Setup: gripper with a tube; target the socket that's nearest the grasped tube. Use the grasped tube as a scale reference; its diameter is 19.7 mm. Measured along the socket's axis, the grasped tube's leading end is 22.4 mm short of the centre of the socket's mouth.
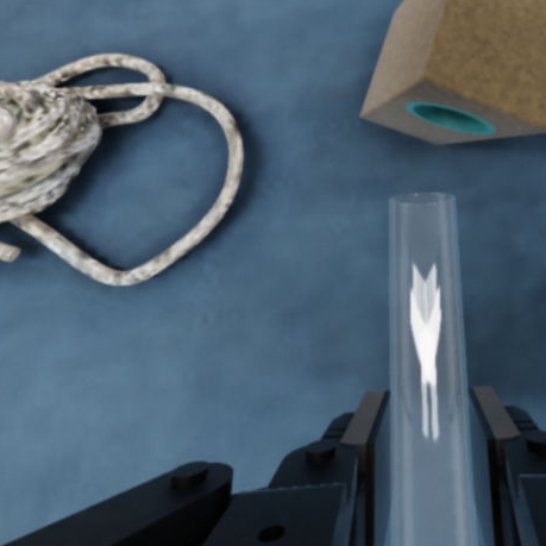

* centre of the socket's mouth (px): (450, 119)
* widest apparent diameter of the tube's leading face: 66 px
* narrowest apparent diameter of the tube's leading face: 12 px
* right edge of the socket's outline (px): (487, 130)
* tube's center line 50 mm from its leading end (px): (429, 395)
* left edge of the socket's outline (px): (412, 108)
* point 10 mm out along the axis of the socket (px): (440, 154)
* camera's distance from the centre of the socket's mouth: 10.7 cm
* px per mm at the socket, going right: 3.7
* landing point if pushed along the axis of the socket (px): (442, 127)
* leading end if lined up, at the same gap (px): (427, 199)

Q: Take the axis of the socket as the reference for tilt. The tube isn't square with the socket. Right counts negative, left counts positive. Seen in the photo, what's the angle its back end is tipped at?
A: -18.3°

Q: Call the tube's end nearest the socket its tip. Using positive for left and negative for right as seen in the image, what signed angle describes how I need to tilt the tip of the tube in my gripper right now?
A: -18.3°

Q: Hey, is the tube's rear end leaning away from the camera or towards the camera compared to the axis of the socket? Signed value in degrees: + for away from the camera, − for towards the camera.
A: -9.5

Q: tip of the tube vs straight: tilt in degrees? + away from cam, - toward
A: +9.5°

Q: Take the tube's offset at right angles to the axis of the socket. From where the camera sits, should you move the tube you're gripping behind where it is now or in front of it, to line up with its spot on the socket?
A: In front

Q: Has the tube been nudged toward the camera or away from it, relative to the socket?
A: Away from it
